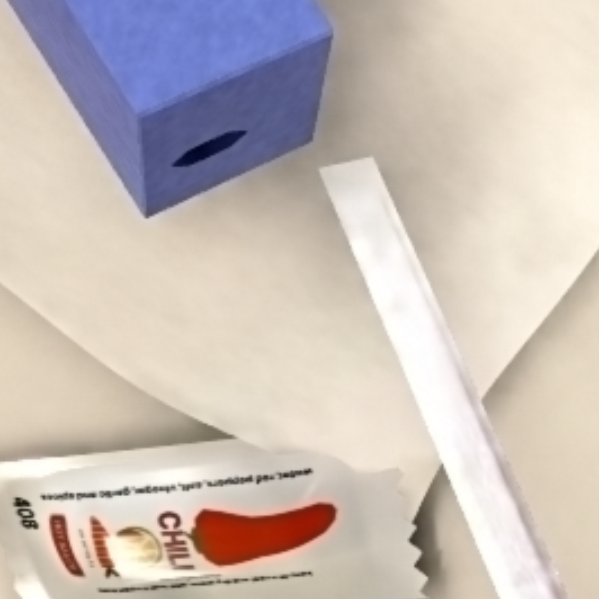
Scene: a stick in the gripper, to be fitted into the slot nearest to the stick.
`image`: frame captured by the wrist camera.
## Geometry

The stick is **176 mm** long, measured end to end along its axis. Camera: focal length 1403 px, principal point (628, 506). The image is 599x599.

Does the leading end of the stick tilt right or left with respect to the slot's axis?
Right
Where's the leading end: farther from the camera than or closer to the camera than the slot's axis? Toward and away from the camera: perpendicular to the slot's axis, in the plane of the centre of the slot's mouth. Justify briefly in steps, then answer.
Leading end at (345, 162), slot at (209, 148)
Gap along the axis ≈ 11.3 mm
Pushed straight in, it lands at (306, 100)
Its miss has a component of 7.7 px farther from the camera
Scale that way ≈ 2.53 px/mm
Offset = 7.7 / 2.53 = 3.0 mm
Answer: Farther
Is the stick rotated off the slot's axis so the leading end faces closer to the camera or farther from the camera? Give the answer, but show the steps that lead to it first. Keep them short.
If it were straight, the stick would be seen about 72° from end-on
It's seen about 52° from end-on
Its rear end leans 72 - 52 = 20° closer to the camera, so its leading end points farther from the camera
Answer: Farther
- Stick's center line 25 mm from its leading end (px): (402, 293)
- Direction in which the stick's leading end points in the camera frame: [-0.40, -0.84, 0.36]
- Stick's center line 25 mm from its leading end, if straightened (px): (433, 301)
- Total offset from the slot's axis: 16.3 mm
